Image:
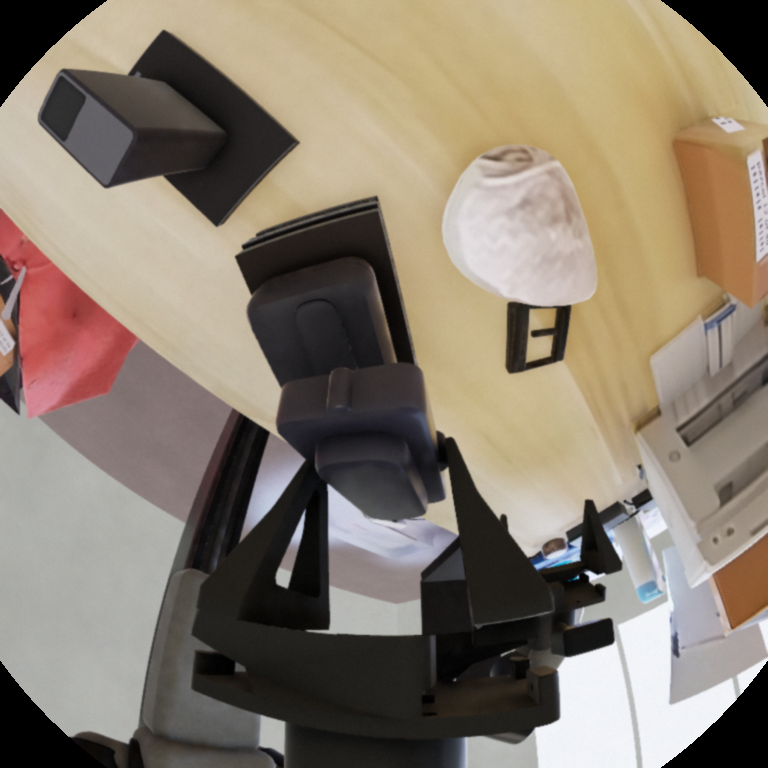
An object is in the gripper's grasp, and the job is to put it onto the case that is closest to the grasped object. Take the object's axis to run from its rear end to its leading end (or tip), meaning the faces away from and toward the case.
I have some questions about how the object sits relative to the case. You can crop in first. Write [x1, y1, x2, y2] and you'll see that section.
[160, 240, 550, 630]
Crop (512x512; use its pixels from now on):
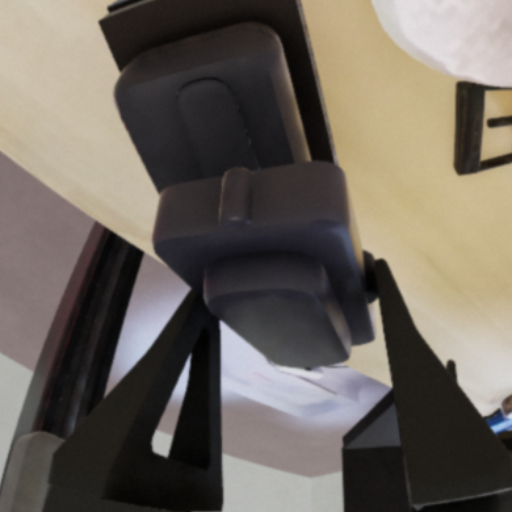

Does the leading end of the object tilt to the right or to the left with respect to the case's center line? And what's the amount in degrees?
left, 2°

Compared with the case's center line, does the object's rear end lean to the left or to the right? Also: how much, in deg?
right, 2°

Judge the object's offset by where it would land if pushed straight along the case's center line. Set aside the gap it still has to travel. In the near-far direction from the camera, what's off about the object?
It's too near the camera.

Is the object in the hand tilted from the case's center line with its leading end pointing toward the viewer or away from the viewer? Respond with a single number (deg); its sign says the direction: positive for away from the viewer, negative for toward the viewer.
-15

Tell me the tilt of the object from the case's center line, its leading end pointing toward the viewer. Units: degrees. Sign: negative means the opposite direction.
15
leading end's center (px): (290, 266)
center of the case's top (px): (235, 187)
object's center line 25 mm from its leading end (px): (291, 338)
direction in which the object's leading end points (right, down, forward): [-0.02, -0.80, 0.60]
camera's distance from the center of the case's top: 17.9 cm
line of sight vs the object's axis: 64°
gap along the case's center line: 45.5 mm
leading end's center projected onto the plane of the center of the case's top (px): (289, 183)
